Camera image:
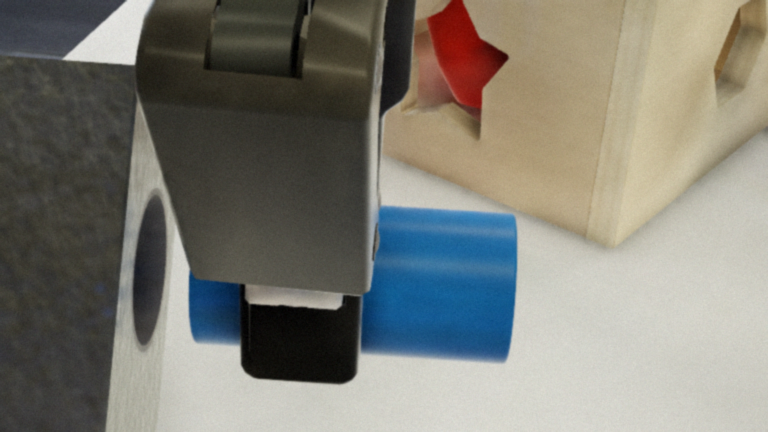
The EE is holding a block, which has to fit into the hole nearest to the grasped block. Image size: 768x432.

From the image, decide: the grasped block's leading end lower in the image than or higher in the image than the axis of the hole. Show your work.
Leading end at (201, 268), hole at (150, 270)
Gap along the axis ≈ 11.0 mm
Pushed straight in, it lands at (145, 264)
Its miss has a component of 4.9 px up in the image
Scale that way ≈ 5.09 px/mm
Offset = 4.9 / 5.09 = 1.0 mm
So: Higher
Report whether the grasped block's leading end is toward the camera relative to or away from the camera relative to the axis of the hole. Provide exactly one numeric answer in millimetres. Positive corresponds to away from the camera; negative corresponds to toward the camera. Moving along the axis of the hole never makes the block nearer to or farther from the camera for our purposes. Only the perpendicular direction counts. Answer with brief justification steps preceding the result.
Leading end at (201, 268), hole at (150, 270)
Gap along the axis ≈ 11.0 mm
Pushed straight in, it lands at (145, 264)
Its miss has a component of 5.1 px toward the camera
Scale that way ≈ 1.05 px/mm
Offset = 5.1 / 1.05 = 4.9 mm
So: -4.9
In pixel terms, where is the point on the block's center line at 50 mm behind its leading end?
(458, 285)
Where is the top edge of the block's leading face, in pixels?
(207, 194)
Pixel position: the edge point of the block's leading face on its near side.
(188, 267)
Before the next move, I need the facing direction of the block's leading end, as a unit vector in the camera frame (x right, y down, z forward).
[-1.00, -0.06, 0.02]
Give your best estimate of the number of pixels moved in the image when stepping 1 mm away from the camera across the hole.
1.0
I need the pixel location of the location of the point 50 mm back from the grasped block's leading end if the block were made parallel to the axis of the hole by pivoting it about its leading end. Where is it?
(458, 288)
